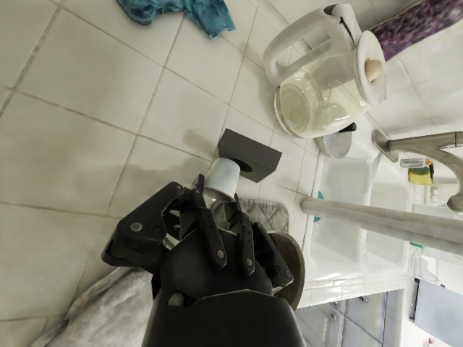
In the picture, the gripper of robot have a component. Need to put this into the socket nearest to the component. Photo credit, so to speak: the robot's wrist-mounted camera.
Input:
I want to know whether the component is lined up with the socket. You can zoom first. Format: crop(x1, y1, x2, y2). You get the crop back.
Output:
crop(170, 140, 270, 240)
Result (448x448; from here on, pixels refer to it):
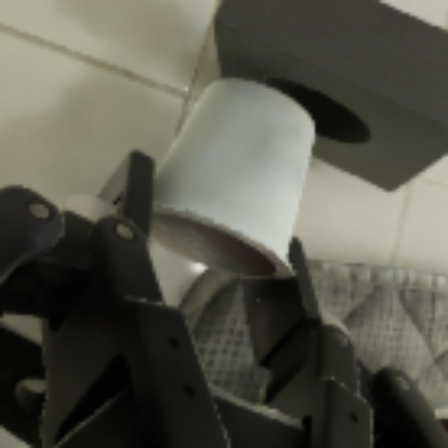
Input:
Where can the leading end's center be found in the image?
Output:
[260, 112]
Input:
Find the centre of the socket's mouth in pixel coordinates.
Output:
[309, 111]
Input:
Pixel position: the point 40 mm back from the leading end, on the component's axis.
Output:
[212, 230]
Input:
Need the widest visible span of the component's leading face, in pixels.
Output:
118 px
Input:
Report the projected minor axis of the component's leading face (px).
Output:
54 px
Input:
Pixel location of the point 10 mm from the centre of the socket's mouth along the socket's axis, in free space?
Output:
[296, 140]
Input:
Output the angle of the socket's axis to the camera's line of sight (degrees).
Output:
73°
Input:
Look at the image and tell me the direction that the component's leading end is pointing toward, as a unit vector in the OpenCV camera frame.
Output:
[0.32, -0.85, 0.42]
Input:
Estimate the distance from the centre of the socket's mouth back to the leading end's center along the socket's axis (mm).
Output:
7 mm
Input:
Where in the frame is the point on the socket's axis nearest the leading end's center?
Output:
[300, 132]
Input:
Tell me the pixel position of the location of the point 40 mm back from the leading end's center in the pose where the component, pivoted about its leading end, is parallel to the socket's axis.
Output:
[201, 231]
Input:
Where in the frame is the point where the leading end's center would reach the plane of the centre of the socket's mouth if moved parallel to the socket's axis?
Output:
[270, 92]
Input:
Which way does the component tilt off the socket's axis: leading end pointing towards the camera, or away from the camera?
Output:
away
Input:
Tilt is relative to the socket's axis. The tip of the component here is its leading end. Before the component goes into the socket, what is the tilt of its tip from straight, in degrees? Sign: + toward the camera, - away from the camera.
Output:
-12°
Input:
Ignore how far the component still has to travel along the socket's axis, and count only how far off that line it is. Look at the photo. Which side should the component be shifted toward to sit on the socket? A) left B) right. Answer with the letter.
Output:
B
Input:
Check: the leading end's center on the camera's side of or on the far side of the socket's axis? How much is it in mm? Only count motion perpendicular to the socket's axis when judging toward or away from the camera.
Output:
Can't tell exactly from this view: somewhere between 7 mm to the camera's side and 7 mm to the far side. A closer look or another angle would help.
